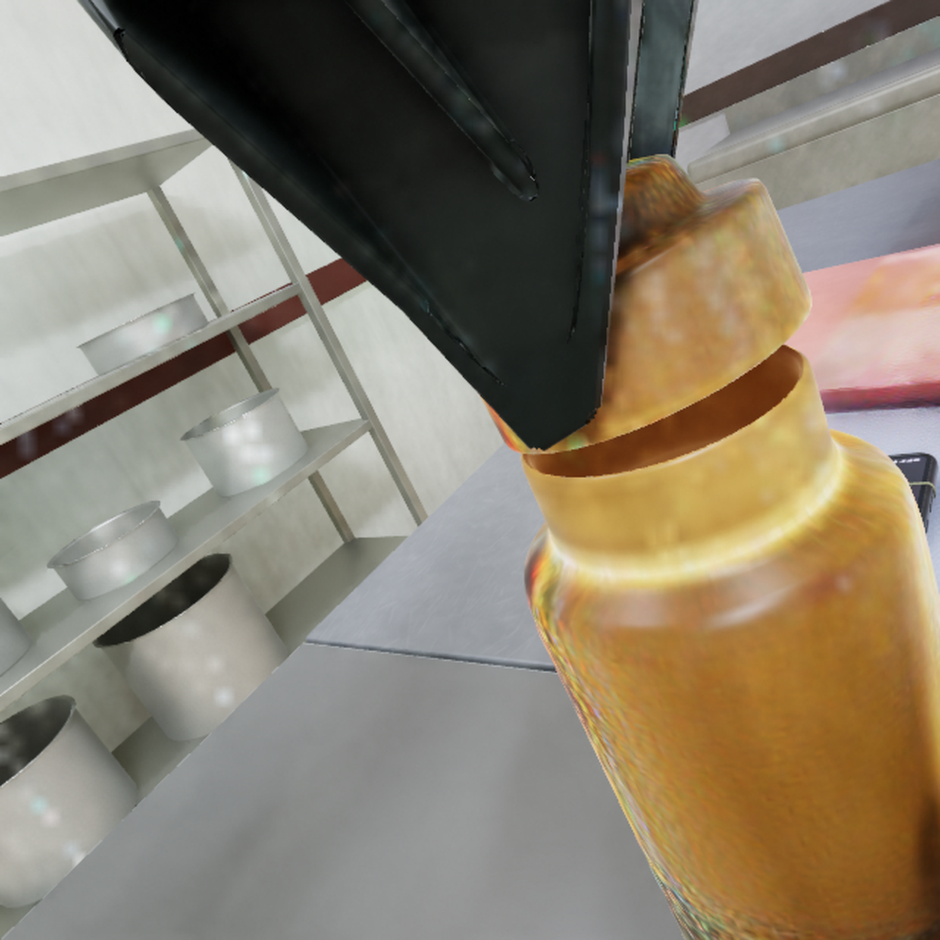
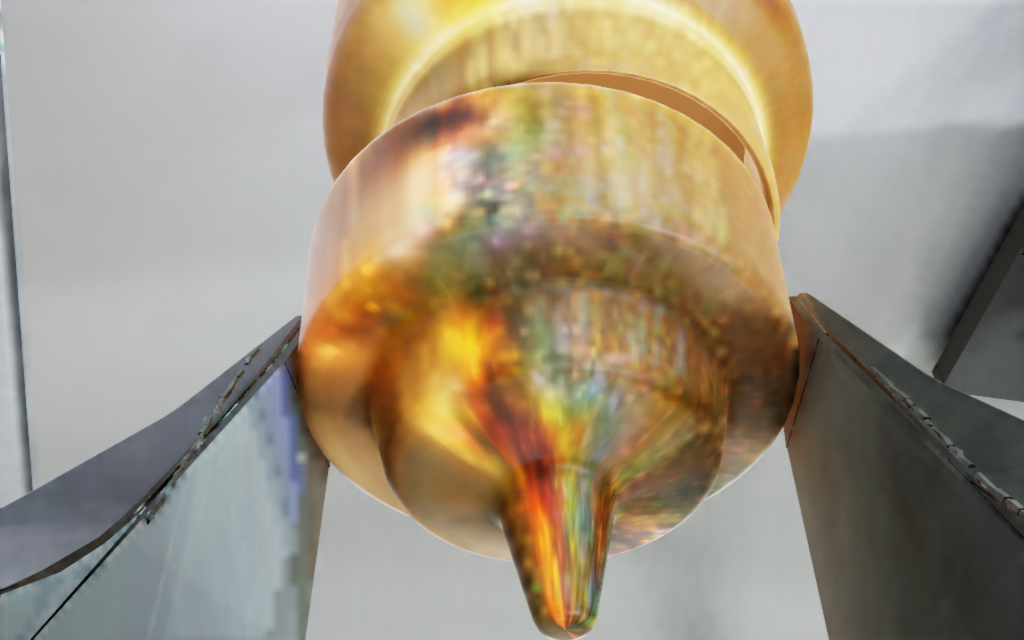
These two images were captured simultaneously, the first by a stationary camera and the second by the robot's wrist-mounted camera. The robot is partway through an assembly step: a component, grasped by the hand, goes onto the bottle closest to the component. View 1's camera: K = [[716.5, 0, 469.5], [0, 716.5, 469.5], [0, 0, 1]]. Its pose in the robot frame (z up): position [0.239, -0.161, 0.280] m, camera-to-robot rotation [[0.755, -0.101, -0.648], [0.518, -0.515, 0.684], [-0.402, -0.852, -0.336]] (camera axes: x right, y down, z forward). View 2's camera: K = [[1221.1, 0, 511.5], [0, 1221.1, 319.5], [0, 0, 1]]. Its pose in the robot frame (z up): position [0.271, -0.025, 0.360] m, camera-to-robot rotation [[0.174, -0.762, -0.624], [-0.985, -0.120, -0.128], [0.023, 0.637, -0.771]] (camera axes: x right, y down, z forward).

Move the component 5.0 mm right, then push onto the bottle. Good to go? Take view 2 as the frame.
No. Swing the component's rear end 6° to the near side, pivoting on its leading end. Then make that move, and guide it straight on.
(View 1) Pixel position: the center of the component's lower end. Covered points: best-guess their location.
(646, 369)
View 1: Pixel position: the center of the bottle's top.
(653, 403)
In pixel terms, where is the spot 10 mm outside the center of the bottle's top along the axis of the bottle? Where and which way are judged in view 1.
(634, 352)
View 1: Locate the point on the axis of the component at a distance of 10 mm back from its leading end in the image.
(622, 319)
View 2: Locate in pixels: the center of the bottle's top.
(579, 244)
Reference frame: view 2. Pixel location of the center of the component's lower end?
(542, 272)
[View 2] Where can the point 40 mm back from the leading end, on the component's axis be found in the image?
(554, 542)
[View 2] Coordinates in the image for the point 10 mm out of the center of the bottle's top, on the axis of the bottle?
(585, 293)
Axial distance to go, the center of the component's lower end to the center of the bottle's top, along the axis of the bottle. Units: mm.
4.8 mm
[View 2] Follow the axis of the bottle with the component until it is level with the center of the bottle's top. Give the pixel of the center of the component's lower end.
(540, 249)
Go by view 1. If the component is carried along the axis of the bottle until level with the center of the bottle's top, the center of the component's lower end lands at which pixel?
(654, 393)
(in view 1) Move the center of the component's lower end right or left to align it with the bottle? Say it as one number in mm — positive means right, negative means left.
-0.9
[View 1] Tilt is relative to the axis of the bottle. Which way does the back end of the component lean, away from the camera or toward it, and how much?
Away from the camera, 2 degrees.
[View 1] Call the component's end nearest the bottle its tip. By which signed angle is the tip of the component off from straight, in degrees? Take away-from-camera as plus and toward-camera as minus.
-2°
